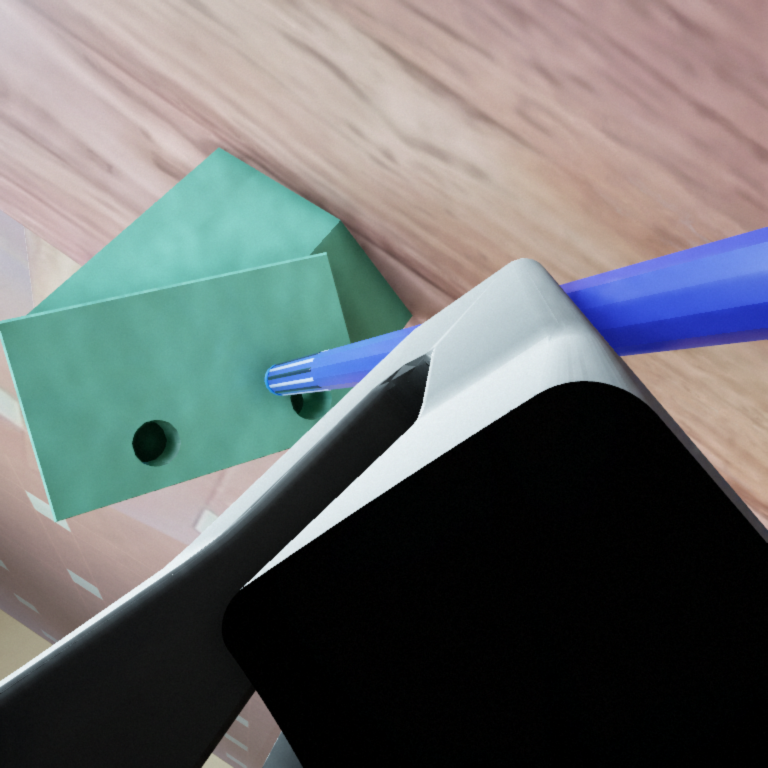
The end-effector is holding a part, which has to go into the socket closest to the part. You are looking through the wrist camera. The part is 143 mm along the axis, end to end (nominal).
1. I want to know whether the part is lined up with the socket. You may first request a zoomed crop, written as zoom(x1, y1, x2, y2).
zoom(160, 270, 360, 470)
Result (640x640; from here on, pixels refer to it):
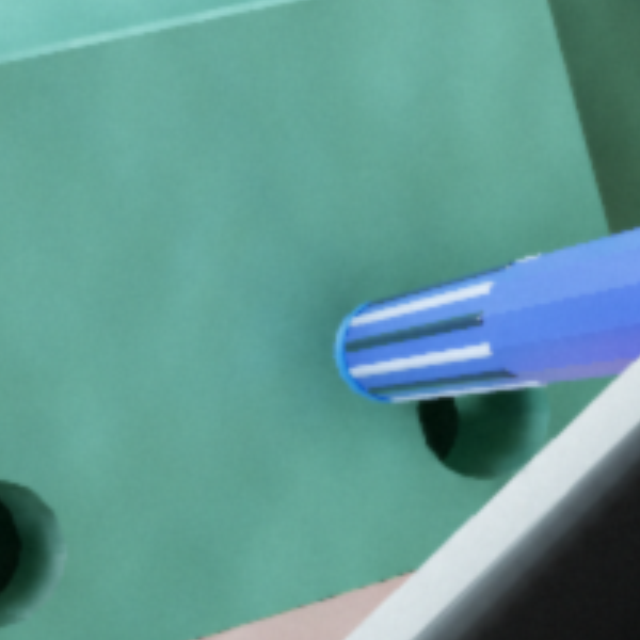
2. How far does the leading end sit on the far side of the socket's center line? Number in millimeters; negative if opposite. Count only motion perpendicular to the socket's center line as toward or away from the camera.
-7.3
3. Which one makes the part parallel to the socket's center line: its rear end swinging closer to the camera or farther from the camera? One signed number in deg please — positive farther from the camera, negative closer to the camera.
2.6
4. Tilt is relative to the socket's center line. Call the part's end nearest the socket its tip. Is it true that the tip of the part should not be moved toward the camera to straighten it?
No
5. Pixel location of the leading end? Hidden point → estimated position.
[380, 351]
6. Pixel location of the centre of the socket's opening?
[484, 410]
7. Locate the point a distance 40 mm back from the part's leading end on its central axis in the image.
[560, 316]
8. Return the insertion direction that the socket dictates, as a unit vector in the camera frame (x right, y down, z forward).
[-0.40, 0.05, 0.92]
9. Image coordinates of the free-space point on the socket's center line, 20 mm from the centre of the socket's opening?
[586, 400]
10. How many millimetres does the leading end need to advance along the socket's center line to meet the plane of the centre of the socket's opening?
2.6 mm
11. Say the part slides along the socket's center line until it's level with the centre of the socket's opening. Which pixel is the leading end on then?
[370, 353]
